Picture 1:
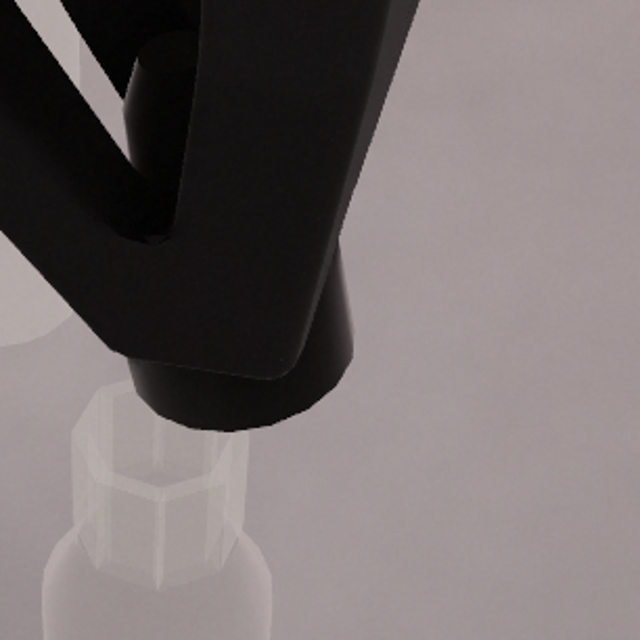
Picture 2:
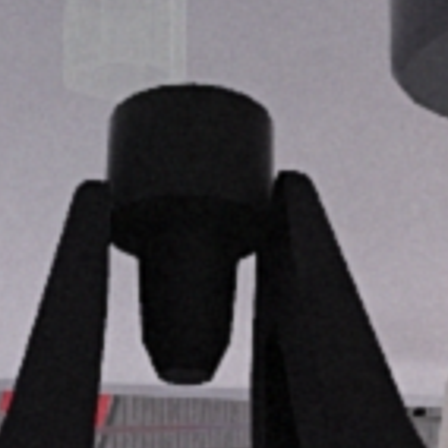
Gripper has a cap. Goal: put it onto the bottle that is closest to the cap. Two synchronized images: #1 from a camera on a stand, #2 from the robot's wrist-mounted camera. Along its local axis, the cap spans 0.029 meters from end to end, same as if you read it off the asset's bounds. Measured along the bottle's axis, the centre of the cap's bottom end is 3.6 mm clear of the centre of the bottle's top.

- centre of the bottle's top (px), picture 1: [160, 432]
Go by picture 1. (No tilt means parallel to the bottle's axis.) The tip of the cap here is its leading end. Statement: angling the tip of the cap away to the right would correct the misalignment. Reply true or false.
false
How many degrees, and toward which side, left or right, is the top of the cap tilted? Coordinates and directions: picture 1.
11 degrees, left
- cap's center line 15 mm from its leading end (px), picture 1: [210, 204]
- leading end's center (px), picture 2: [190, 125]
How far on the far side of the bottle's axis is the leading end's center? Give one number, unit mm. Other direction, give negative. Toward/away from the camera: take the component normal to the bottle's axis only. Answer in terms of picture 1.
5.9
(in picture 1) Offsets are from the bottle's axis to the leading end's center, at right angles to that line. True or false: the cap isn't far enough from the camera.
False
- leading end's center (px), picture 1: [241, 351]
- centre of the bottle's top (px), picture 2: [124, 80]
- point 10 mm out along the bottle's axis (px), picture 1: [162, 342]
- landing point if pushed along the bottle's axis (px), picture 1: [239, 382]
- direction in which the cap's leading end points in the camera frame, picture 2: [0.02, -0.89, 0.46]
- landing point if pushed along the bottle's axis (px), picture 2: [190, 95]
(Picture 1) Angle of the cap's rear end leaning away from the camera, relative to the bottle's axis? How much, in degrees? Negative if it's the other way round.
3
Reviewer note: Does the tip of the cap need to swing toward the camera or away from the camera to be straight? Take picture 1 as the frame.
The tip needs to swing 3° away from the camera.
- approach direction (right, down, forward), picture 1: [0.01, 0.78, 0.63]
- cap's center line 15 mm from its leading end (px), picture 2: [189, 248]
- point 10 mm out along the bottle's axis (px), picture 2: [122, 168]
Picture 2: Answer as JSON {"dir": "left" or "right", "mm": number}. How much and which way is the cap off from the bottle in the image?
{"dir": "right", "mm": 7.4}
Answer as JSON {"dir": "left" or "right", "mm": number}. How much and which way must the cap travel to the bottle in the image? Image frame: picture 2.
{"dir": "left", "mm": 7.4}
